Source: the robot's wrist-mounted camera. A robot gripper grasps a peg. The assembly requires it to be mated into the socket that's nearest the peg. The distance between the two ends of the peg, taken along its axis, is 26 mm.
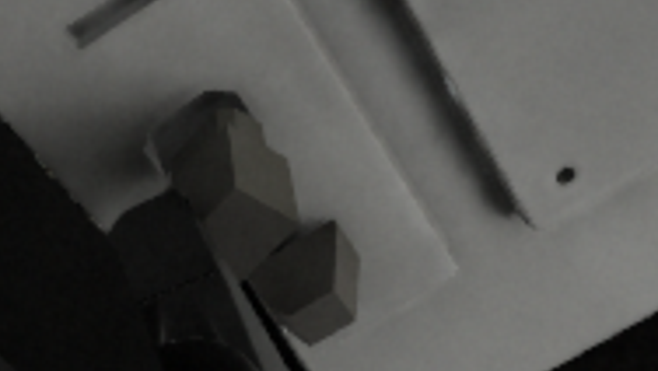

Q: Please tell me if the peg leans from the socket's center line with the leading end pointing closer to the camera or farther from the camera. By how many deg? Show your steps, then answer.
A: If it were straight, the peg would be seen about 35° from end-on
It's seen about 37° from end-on
Its back end leans 37 - 35 = 2° farther from the camera, so its leading end points closer to the camera
Answer: closer, 2°
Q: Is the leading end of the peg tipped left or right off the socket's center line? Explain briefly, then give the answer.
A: Leading end at (212, 146)
20 mm back along its center line: (221, 224)
If it were straight, that would be at (240, 216)
The difference has a component of 20.9 px left
At about 6.55 px/mm, that's 20.9 / 6.55 = 3.2 mm
Its back end leans asin(3.2 / 20) = 9° that way, so its leading end points right
Answer: right
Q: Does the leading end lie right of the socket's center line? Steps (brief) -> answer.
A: Leading end at (212, 146), socket at (193, 128)
Gap along the axis ≈ 6.8 mm
Pushed straight in, it lands at (203, 124)
Its miss has a component of 10.4 px right
Scale that way ≈ 5.86 px/mm
Offset = 10.4 / 5.86 = 1.8 mm
Answer: yes
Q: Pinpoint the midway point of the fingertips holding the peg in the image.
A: (190, 240)
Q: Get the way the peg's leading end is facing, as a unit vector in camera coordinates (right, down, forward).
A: [-0.04, -0.65, 0.76]
